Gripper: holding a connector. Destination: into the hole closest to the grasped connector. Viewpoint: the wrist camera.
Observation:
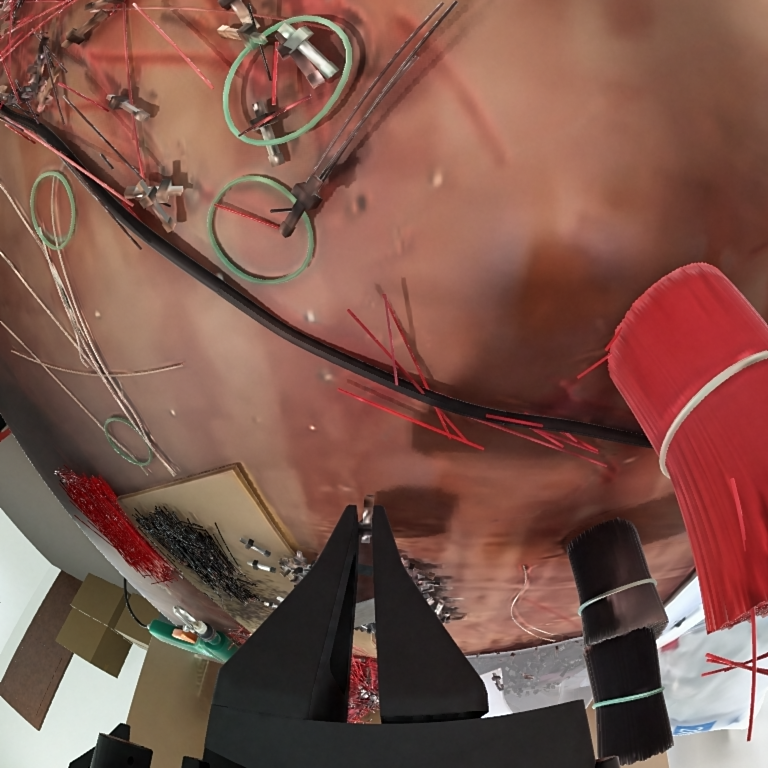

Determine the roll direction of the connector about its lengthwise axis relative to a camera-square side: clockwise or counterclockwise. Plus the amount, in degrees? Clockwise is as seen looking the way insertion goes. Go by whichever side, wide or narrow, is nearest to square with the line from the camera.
1° counterclockwise
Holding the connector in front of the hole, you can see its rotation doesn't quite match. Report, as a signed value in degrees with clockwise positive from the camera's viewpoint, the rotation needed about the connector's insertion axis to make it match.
+6 degrees
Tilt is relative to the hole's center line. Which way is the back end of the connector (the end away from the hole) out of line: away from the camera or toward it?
Away from the camera
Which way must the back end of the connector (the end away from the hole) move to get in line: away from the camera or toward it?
Toward it
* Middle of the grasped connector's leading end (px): (365, 541)
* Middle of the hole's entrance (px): (362, 569)
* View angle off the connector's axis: 50°
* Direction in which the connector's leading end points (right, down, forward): [-0.09, 0.95, 0.29]
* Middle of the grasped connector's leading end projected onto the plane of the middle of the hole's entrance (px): (361, 569)
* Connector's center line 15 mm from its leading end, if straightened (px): (368, 518)
